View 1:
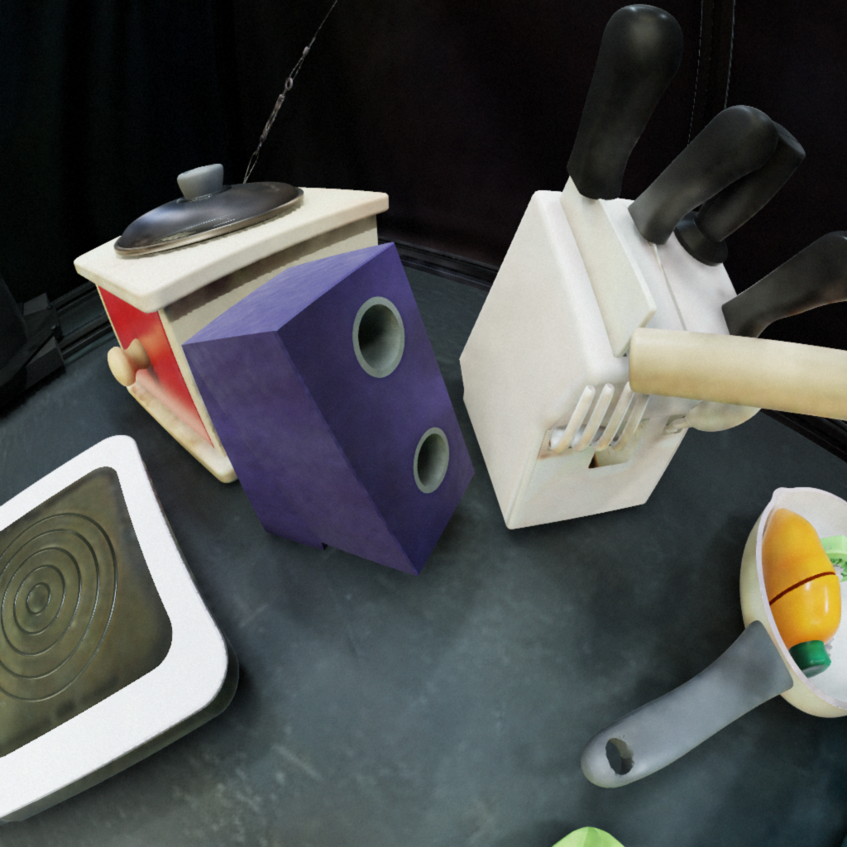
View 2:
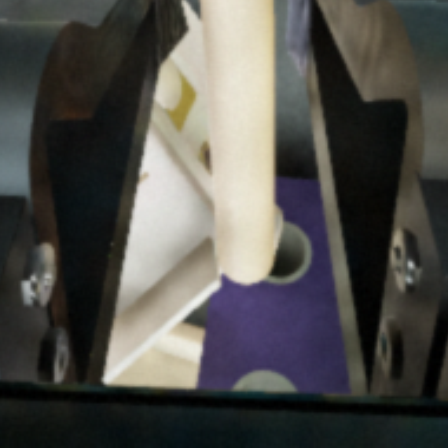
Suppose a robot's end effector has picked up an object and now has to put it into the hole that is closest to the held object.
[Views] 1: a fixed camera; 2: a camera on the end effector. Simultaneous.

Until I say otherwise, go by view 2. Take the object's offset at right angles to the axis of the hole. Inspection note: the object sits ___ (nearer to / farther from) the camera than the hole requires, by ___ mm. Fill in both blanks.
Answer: Farther from, 8.0 mm

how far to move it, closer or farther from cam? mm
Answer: closer, 8.0 mm

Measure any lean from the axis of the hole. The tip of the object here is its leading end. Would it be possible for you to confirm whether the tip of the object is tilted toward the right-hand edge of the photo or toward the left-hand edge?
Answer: It is tilted toward the left-hand edge.

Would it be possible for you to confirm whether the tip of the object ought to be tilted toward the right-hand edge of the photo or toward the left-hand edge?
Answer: It ought to be tilted toward the right-hand edge.

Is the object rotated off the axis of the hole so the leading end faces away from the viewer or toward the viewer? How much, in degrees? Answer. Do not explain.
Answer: 0 degrees

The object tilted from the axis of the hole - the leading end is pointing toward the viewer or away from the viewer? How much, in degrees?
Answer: 0 degrees
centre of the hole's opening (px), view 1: (380, 337)
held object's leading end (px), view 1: (631, 359)
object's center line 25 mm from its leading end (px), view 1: (738, 369)
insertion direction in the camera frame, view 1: [-0.84, -0.08, 0.54]
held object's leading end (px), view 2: (246, 257)
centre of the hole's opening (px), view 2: (264, 413)
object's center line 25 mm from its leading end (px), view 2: (242, 197)
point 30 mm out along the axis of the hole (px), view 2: (258, 362)
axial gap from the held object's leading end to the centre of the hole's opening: 66.2 mm
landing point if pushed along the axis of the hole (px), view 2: (261, 382)
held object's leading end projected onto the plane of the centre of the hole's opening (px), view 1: (393, 356)

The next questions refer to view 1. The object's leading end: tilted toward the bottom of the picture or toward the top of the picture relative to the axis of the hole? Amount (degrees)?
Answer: up, 2 degrees

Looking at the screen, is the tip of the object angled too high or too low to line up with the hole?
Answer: Too high
